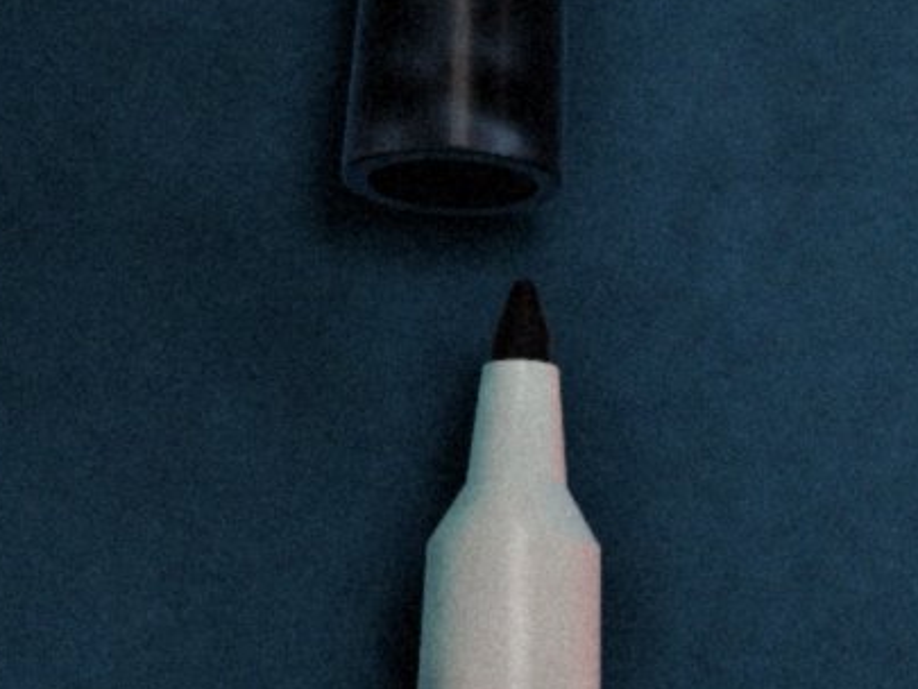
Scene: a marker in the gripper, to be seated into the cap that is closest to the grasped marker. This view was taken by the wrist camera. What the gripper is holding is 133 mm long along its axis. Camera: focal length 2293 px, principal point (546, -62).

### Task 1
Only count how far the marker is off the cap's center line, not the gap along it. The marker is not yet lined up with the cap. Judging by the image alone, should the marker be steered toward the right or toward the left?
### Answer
Toward the left
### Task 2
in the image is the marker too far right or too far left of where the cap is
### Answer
too far right
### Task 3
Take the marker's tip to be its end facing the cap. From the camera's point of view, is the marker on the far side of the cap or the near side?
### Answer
The near side
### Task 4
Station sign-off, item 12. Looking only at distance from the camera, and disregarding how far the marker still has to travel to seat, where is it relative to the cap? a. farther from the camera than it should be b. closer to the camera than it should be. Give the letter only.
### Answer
b
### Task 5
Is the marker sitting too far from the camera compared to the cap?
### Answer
No
